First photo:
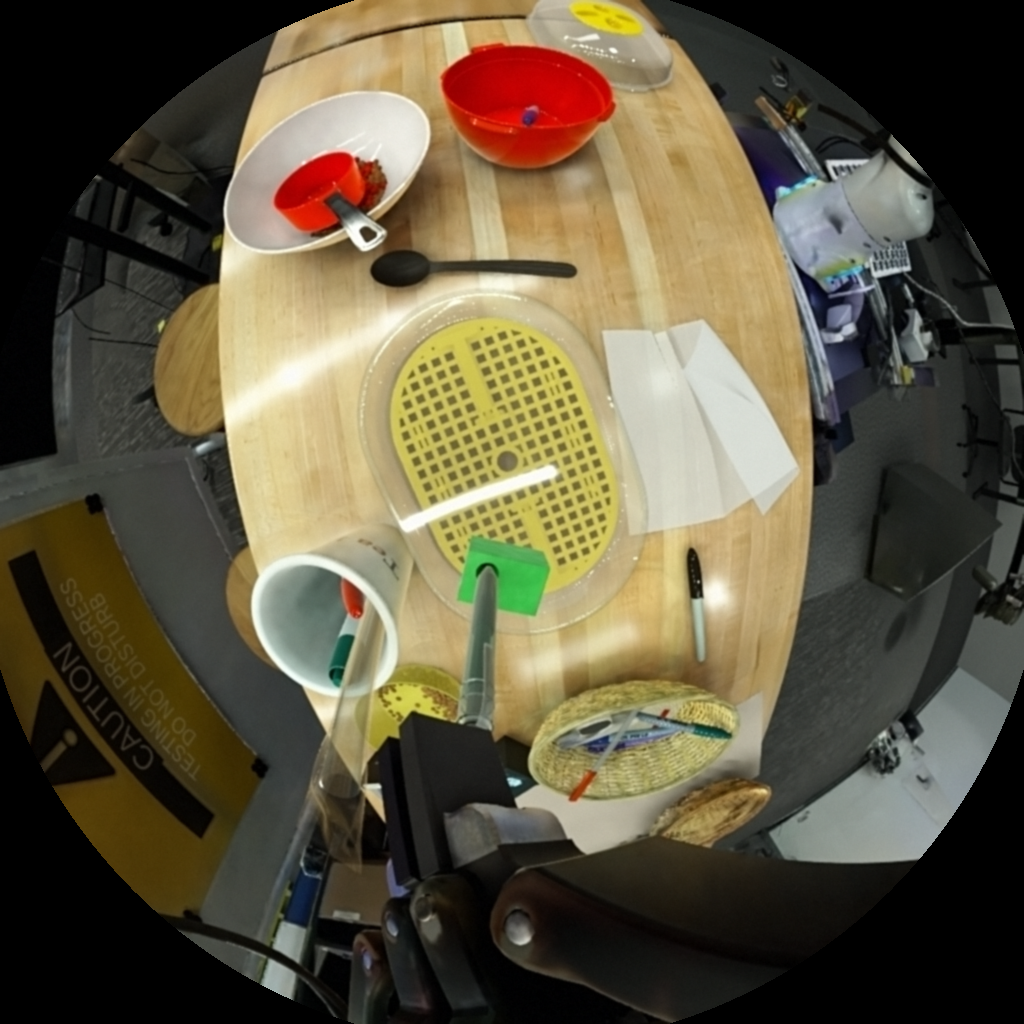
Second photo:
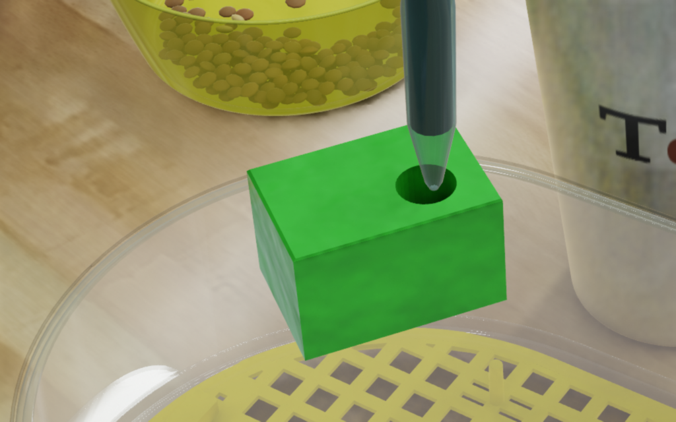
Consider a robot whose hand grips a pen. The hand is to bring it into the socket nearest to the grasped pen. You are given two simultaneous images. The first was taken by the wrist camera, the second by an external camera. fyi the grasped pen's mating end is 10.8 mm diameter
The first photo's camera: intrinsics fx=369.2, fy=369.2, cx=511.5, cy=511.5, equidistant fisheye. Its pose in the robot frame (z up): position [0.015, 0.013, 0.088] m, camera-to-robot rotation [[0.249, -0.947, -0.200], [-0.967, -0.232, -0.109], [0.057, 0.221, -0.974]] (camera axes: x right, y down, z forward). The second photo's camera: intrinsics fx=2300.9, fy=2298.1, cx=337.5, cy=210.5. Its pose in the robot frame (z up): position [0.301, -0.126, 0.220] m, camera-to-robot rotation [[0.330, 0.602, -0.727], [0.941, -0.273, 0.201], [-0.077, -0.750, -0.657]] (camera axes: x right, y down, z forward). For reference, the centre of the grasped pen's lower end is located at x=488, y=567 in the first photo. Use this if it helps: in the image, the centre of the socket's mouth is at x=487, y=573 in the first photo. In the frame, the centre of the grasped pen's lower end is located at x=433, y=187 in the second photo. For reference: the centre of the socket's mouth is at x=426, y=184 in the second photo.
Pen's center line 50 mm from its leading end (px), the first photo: x=484, y=609
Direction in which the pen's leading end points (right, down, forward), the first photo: [-0.03, -0.22, 0.97]
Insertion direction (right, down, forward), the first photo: [-0.06, -0.22, 0.97]
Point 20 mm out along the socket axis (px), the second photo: x=421, y=113
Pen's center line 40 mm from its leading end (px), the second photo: x=428, y=38
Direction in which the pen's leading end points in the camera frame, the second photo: [0.05, 0.76, 0.64]
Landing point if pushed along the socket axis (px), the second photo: x=434, y=196
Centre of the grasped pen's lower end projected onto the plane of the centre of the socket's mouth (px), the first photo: x=488, y=566
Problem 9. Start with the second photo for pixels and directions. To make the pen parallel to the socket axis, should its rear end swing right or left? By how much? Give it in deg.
Left, 1.4°
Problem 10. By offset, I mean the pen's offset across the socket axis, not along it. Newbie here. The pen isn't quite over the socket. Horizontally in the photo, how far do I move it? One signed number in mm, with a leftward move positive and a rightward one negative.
+1.7 mm
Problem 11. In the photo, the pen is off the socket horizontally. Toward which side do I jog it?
The left side
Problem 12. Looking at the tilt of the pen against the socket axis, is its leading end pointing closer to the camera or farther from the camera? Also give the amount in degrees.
Closer, 1.1°
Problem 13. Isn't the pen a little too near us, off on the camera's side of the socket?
Yes
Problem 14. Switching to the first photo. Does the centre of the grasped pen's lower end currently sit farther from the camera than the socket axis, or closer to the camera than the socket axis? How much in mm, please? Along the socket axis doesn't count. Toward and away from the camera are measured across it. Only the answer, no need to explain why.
Closer, 4.5 mm
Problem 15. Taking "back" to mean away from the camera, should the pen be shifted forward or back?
back
